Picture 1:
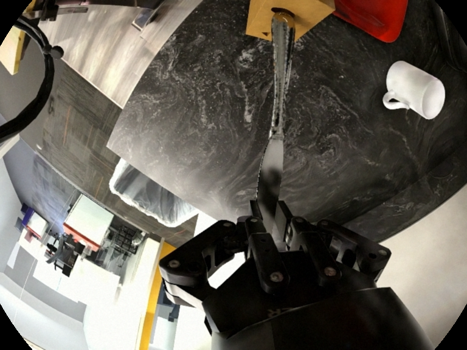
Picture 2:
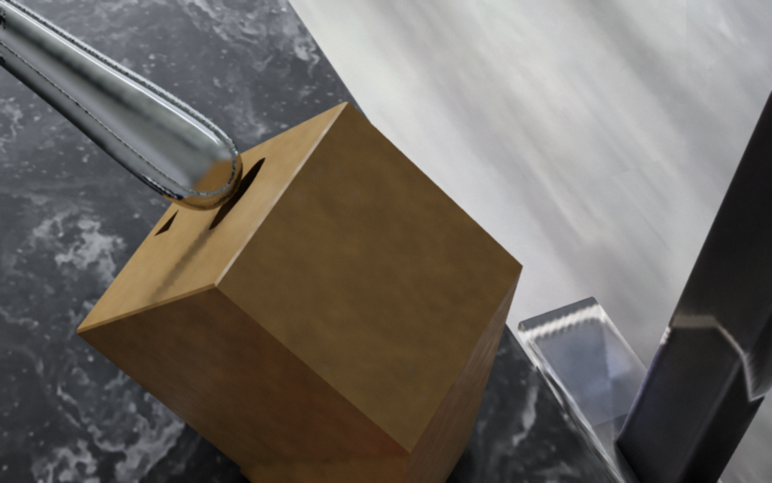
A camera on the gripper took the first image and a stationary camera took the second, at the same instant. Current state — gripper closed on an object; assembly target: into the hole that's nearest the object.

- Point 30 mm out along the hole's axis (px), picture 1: [282, 36]
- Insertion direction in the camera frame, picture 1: [0.12, -0.98, -0.17]
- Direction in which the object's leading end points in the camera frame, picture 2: [0.79, 0.56, 0.24]
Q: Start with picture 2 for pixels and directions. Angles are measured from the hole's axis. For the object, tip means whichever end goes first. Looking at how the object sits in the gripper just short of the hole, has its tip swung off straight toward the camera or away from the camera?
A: Its tip has swung 4° toward the camera.
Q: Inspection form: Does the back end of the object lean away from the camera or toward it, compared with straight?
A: The back end leans 4° away from the camera.
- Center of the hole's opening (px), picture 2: [237, 193]
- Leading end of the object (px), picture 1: [283, 12]
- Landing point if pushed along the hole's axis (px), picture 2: [237, 193]
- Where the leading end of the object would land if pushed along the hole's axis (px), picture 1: [283, 12]
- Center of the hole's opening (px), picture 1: [283, 12]
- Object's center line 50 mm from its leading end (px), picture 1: [282, 60]
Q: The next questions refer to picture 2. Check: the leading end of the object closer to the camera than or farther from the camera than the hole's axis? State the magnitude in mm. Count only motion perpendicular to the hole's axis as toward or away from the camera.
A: 0 mm
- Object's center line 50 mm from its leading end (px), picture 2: [53, 64]
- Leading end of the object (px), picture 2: [235, 191]
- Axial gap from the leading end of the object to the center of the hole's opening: 1 mm
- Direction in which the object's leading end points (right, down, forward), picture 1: [0.07, -0.96, -0.29]
